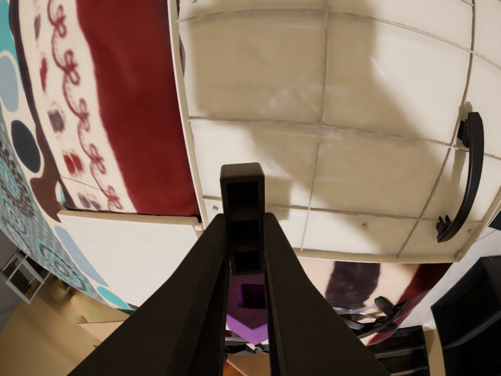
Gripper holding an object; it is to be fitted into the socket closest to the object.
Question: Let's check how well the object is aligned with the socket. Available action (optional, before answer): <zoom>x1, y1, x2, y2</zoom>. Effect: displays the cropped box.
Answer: <zoom>160, 140, 350, 330</zoom>
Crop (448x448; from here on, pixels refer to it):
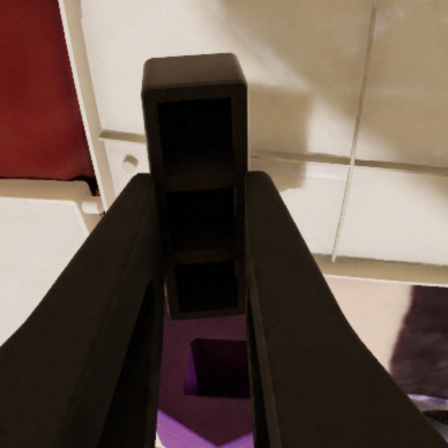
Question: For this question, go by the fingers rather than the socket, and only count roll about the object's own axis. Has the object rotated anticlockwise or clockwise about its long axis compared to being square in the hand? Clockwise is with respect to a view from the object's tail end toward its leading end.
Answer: Anticlockwise
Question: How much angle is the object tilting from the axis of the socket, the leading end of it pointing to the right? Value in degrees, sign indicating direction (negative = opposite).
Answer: -1
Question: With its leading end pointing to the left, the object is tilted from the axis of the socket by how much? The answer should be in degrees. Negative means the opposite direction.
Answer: +1
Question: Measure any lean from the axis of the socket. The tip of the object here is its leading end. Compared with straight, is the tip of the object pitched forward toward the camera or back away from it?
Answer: The tip is pitched forward toward the camera.
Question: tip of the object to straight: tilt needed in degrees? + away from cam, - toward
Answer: +8°
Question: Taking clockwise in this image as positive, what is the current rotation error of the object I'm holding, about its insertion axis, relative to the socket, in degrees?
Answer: -11°
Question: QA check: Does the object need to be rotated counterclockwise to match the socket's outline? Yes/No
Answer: No
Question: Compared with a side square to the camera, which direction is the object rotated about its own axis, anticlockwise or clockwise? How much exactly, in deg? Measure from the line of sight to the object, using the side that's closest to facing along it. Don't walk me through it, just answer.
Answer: Anticlockwise, 2°
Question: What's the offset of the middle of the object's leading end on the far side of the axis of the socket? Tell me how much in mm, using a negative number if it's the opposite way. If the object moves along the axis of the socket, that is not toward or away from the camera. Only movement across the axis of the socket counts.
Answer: -1.9
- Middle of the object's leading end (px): (206, 295)
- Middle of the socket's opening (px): (225, 367)
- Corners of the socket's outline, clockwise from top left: (191, 337), (265, 341), (263, 399), (182, 394)
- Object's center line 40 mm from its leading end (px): (193, 93)
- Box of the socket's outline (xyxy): [182, 337, 265, 399]
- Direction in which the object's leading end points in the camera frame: [0.04, 0.90, 0.44]
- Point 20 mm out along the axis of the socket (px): (222, 323)
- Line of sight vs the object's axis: 44°
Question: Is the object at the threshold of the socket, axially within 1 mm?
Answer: No
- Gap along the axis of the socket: 33.2 mm
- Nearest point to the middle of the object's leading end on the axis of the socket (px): (219, 286)
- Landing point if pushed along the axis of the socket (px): (215, 376)
